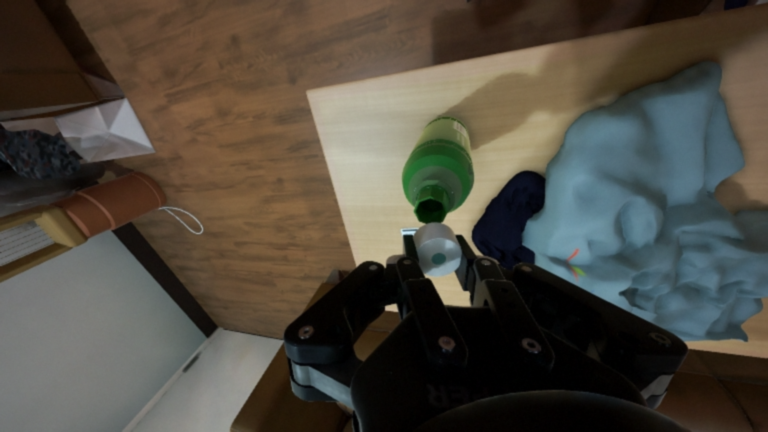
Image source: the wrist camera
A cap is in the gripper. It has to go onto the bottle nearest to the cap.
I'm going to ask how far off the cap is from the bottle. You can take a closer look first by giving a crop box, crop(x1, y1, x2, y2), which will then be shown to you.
crop(380, 170, 490, 280)
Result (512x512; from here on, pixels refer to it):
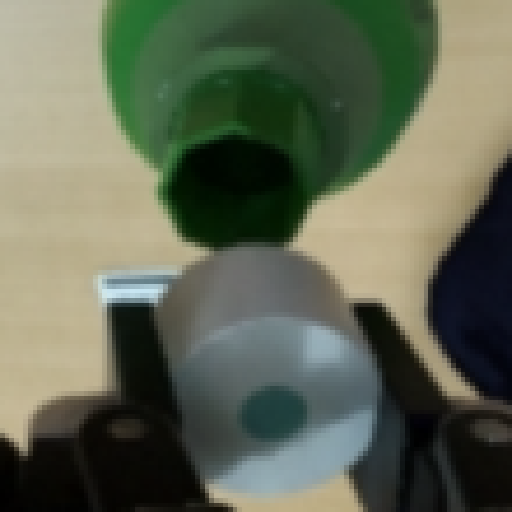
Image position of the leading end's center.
(248, 328)
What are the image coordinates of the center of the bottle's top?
(234, 193)
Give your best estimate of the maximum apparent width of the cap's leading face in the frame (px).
202 px
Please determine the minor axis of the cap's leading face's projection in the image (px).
165 px
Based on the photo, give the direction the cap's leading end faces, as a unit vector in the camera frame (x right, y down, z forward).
[0.02, -0.46, 0.89]
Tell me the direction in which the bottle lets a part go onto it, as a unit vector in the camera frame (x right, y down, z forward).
[0.26, -0.52, 0.81]
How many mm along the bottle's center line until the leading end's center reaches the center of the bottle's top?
15.8 mm
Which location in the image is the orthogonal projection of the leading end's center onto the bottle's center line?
(223, 248)
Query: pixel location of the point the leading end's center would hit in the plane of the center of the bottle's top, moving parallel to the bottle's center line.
(257, 269)
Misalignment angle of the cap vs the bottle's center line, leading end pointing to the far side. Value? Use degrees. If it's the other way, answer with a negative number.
6
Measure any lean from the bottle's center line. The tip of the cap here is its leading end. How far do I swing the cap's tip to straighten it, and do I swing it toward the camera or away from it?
6°, toward the camera
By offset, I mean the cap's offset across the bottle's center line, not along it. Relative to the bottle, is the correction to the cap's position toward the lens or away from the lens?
Toward the lens
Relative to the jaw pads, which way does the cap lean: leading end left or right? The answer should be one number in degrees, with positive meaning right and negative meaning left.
0
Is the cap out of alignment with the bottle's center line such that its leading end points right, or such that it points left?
left
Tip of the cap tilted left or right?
Left
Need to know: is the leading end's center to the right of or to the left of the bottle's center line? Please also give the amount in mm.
right, 5.4 mm
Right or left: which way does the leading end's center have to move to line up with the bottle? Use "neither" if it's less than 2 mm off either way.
left
